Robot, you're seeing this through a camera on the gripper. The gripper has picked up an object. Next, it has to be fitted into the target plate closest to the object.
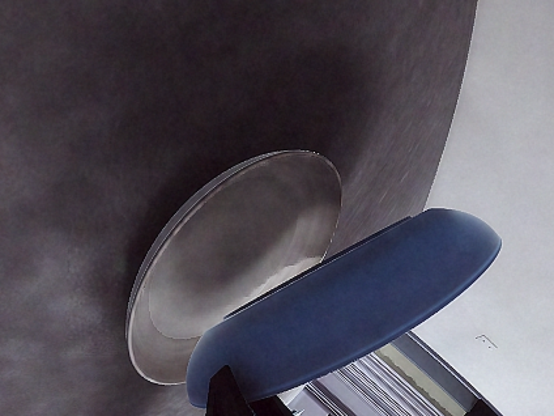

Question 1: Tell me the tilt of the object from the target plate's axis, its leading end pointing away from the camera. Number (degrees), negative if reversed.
-20

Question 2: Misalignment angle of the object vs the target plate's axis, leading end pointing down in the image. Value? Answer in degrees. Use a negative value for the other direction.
-22

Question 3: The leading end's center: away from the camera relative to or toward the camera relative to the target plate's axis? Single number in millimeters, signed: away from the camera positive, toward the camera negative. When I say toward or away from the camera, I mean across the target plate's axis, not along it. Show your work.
Leading end at (315, 266), target plate at (254, 283)
Gap along the axis ≈ 36.1 mm
Pushed straight in, it lands at (271, 233)
Its miss has a component of 18.0 px toward the camera
Scale that way ≈ 0.67 px/mm
Offset = 18.0 / 0.67 = 26.9 mm
Answer: -26.9

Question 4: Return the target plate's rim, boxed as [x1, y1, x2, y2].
[132, 155, 339, 382]

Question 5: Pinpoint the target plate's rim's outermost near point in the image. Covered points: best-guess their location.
(170, 238)

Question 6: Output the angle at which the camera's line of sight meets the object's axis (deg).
90

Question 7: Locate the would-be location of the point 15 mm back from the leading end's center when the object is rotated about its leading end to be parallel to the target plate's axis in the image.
(335, 281)
